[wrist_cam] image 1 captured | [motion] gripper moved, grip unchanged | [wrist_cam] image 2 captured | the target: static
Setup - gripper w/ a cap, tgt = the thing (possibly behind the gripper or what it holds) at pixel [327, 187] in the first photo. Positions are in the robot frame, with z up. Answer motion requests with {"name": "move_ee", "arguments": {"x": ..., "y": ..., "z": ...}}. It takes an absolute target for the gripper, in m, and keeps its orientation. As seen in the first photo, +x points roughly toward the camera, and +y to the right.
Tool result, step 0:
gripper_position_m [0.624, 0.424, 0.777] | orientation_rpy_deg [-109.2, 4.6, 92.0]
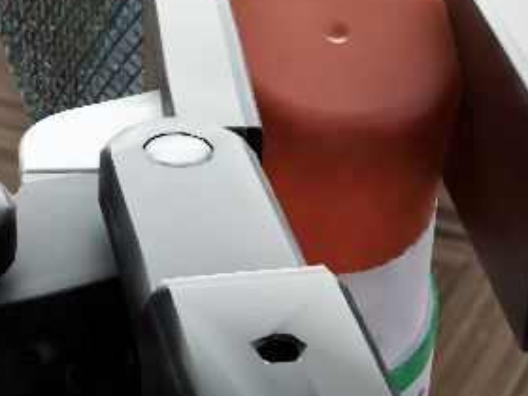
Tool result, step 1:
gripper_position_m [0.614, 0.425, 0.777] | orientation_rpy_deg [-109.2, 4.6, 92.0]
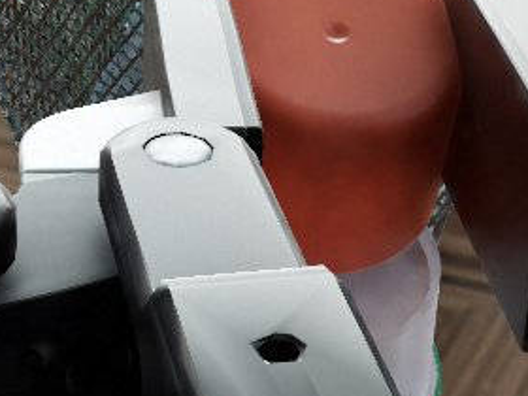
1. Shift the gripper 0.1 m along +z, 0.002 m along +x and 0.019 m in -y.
{"name": "move_ee", "arguments": {"x": 0.616, "y": 0.406, "z": 0.877}}
